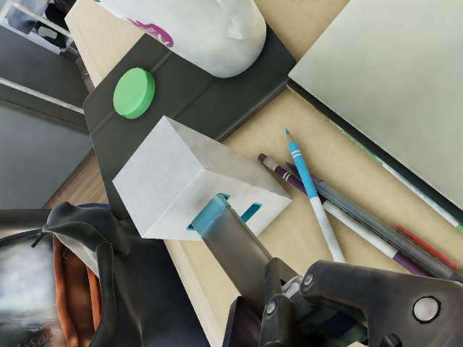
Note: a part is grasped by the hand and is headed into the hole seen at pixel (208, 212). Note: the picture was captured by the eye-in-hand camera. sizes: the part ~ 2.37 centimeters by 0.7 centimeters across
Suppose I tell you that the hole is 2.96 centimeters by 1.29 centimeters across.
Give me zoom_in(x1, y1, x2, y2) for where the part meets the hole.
zoom_in(70, 130, 280, 340)
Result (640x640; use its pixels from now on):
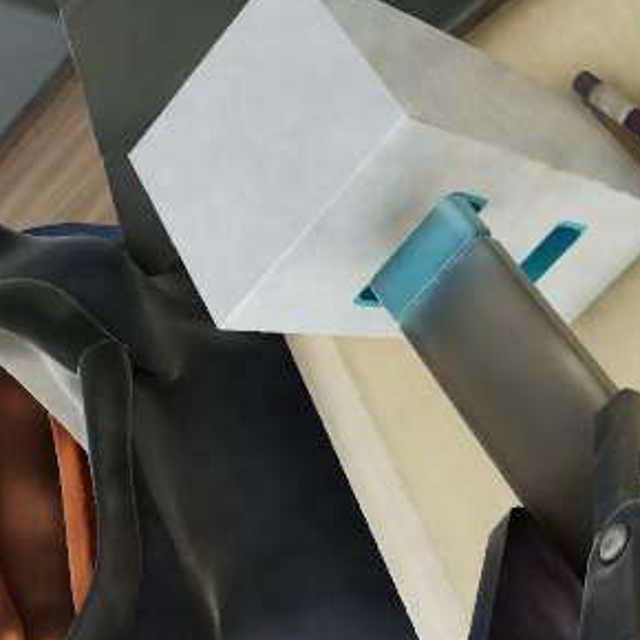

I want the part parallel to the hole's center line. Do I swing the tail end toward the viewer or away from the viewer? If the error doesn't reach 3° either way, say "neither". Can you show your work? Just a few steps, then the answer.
If it were straight, the part would be seen about 61° from end-on
It's seen about 62° from end-on
Its tail end leans 62 - 61 = 1° away from the viewer, so its leading end points toward the viewer
Answer: neither

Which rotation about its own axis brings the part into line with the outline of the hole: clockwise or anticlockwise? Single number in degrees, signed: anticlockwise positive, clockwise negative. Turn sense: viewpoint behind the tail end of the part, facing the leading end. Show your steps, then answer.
Across its leading end, its midline runs from (375, 283) to (454, 193)
Matched to the hole, that would run from (375, 284) to (454, 192)
So it's rolled about 1° clockwise
Answer: +1

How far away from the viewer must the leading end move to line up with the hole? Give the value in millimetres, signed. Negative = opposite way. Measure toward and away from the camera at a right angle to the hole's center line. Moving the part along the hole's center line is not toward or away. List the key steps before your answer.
Leading end at (414, 239), hole at (420, 252)
Gap along the axis ≈ 6.1 mm
Pushed straight in, it lands at (398, 215)
Its miss has a component of 42.8 px toward the viewer
Scale that way ≈ 2.5 px/mm
Offset = 42.8 / 2.5 = 17.1 mm
Answer: +17.1

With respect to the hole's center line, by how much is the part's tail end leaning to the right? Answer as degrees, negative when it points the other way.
+2

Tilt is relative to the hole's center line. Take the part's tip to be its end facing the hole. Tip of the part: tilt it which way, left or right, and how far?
2° to the right

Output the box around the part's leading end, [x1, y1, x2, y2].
[363, 190, 465, 285]

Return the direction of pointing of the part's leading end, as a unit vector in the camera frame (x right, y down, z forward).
[-0.57, -0.65, 0.50]

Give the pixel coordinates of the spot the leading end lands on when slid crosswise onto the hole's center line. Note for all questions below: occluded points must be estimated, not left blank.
(436, 274)

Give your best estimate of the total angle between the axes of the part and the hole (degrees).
2°
